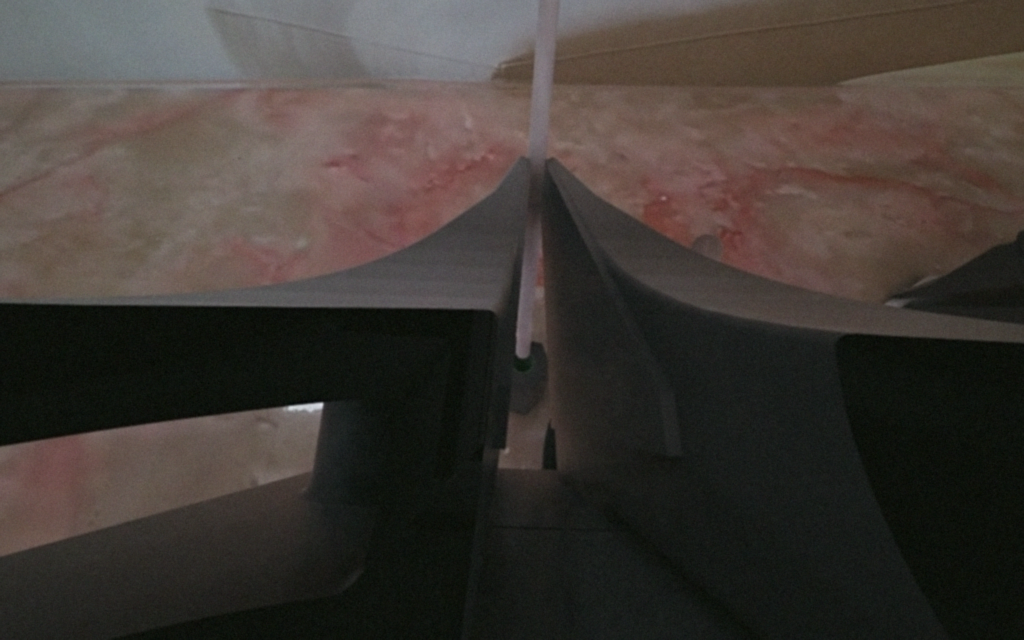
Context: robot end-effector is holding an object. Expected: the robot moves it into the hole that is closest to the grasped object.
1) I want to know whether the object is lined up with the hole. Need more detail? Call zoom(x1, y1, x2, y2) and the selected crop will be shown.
zoom(470, 300, 570, 400)
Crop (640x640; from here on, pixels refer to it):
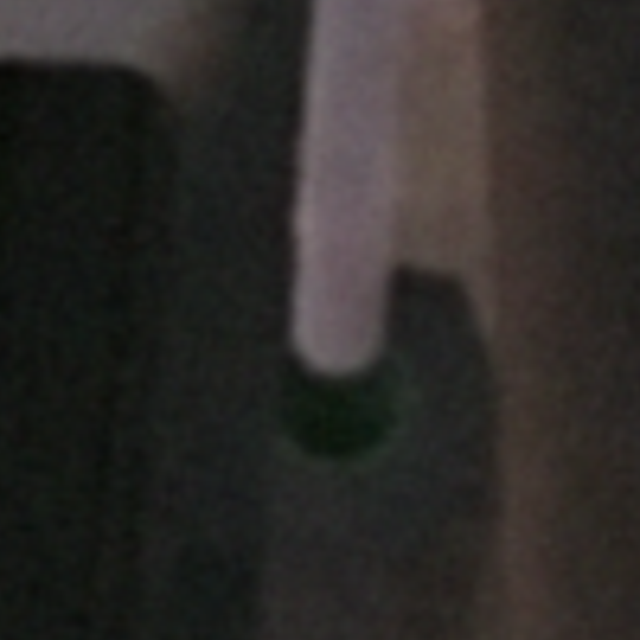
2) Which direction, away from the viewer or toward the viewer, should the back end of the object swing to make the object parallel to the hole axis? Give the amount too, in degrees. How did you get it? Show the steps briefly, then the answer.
Lower end at [336, 355]
30 mm back along its center line: [357, 83]
If it were straight, that would be at [361, 150]
The difference has a component of 69.7 px away from the viewer
At about 13.84 px/mm, that's 69.7 / 13.84 = 5.0 mm
Its back end leans asin(5.0 / 30) = 10° that way, so its lower end points toward the viewer
Final answer: 10° toward
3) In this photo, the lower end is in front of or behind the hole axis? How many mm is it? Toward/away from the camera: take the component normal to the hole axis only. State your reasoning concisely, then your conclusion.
Lower end at [336, 355], hole at [335, 395]
Gap along the axis ≈ 11.2 mm
Pushed straight in, it lands at [329, 417]
Its miss has a component of 21.9 px toward the viewer
Scale that way ≈ 12.03 px/mm
Offset = 21.9 / 12.03 = 1.8 mm
Final answer: 1.8 mm in front
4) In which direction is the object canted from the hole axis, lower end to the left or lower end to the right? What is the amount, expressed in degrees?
2° right
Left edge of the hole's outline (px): [267, 387]
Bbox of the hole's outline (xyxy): [267, 334, 404, 459]
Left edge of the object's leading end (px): [299, 351]
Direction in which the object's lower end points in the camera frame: [-0.02, 0.64, 0.77]
